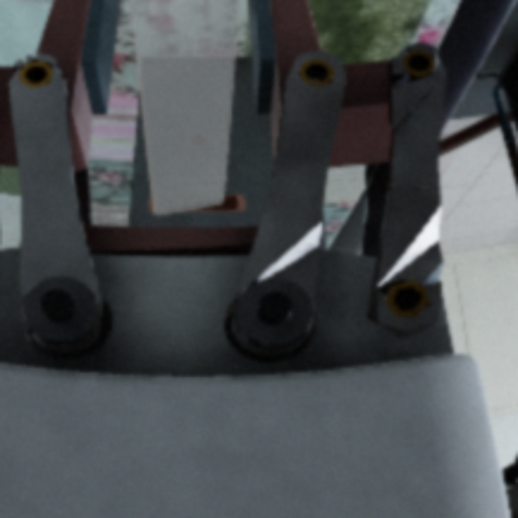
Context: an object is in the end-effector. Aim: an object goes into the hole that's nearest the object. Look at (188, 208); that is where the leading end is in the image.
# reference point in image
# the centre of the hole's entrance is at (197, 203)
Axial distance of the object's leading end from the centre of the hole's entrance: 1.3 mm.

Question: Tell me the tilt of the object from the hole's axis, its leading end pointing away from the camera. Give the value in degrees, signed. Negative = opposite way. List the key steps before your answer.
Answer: Leading end at (188, 208)
50 mm back along its center line: (188, 152)
If it were straight, that would be at (185, 161)
The difference has a component of 9.5 px further from the camera
At about 2.31 px/mm, that's 9.5 / 2.31 = 4.1 mm
Its back end leans asin(4.1 / 50) = 5° that way, so its leading end points nearer to the camera
Final answer: -5

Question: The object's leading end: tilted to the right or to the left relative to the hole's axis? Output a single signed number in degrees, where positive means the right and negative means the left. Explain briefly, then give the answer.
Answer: Leading end at (188, 208)
50 mm back along its center line: (188, 152)
If it were straight, that would be at (185, 161)
The difference has a component of 3.1 px to the right
At about 2.74 px/mm, that's 3.1 / 2.74 = 1.1 mm
Its back end leans asin(1.1 / 50) = 1° that way, so its leading end points to the left
Final answer: -1

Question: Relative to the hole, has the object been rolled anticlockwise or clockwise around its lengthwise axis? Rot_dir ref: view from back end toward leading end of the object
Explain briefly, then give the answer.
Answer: Across its leading end, its midline runs from (155, 214) to (222, 202)
Matched to the hole, that would run from (154, 207) to (223, 208)
So it's rolled about 13° anticlockwise
Final answer: Anticlockwise

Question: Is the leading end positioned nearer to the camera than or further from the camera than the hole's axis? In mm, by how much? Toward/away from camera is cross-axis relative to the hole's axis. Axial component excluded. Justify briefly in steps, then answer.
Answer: Leading end at (188, 208), hole at (197, 203)
Gap along the axis ≈ 1.3 mm
Pushed straight in, it lands at (188, 209)
Its miss has a component of 5.7 px nearer to the camera
Scale that way ≈ 2.04 px/mm
Offset = 5.7 / 2.04 = 2.8 mm
Final answer: Nearer, 2.8 mm

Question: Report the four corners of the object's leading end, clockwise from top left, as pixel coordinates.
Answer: (154, 212), (221, 200), (222, 204), (155, 216)

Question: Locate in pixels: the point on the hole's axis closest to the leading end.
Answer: (197, 202)
